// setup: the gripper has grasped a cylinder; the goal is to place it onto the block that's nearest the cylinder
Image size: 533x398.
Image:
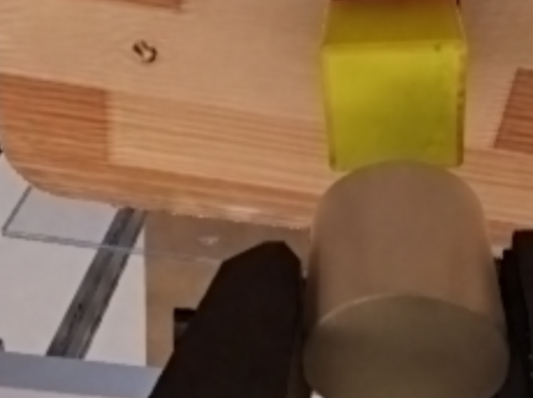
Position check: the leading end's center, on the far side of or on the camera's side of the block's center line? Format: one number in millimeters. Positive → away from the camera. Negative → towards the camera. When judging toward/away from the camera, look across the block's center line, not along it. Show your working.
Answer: Leading end at [398, 228], block at [393, 113]
Gap along the axis ≈ 36.1 mm
Pushed straight on, it lands at [396, 123]
Its miss has a component of 10.9 px away from the camera
Scale that way ≈ 4.32 px/mm
Offset = 10.9 / 4.32 = 2.5 mm
Final answer: 2.5

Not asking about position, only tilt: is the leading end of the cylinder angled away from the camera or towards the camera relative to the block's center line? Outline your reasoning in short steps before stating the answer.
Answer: Leading end at [398, 228]
20 mm back along its center line: [402, 318]
If it were straight, that would be at [399, 310]
The difference has a component of 7.6 px away from the camera
At about 5.01 px/mm, that's 7.6 / 5.01 = 1.5 mm
Its back end leans asin(1.5 / 20) = 4° that way, so its leading end points towards the camera
Final answer: towards

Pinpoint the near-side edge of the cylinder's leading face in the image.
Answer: [397, 157]

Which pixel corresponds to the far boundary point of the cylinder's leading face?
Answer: [399, 289]

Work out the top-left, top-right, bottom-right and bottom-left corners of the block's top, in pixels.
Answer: [317, 49], [465, 42], [462, 170], [330, 175]

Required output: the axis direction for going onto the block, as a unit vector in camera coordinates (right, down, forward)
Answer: [0.03, -0.59, 0.81]

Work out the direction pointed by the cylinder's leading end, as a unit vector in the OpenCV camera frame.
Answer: [0.01, -0.65, 0.76]

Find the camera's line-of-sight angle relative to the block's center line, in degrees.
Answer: 28
